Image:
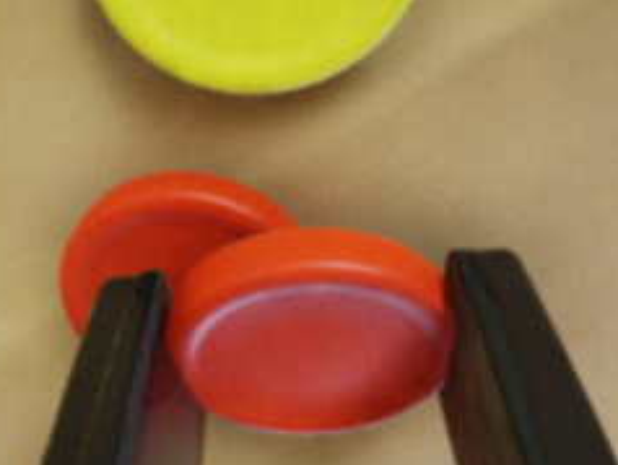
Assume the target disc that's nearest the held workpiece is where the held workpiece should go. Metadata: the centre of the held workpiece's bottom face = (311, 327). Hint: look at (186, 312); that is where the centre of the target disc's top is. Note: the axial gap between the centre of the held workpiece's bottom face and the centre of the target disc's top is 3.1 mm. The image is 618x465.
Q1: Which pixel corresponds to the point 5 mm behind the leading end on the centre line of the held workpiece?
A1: (313, 364)

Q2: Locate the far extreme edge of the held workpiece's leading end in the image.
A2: (295, 399)

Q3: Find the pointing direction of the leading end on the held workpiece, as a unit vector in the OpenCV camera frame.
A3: [-0.07, -0.61, 0.79]

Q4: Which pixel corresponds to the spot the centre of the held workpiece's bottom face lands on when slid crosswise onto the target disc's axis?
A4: (182, 330)

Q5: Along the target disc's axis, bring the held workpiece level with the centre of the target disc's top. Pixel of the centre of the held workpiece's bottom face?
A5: (311, 309)

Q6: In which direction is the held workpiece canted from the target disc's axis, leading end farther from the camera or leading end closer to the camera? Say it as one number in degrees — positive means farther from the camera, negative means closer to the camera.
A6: -11

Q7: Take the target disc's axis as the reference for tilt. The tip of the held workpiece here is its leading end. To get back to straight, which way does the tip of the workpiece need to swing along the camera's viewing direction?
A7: Away from the camera

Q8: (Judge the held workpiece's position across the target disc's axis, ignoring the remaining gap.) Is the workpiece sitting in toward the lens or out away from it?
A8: in

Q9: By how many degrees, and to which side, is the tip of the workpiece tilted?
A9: 2° to the left

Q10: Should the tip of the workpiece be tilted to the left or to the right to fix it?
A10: The tip should be tilted to the right.

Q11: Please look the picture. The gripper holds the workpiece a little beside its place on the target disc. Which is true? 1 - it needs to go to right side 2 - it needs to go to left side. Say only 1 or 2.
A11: 2

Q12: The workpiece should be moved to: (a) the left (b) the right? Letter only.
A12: a
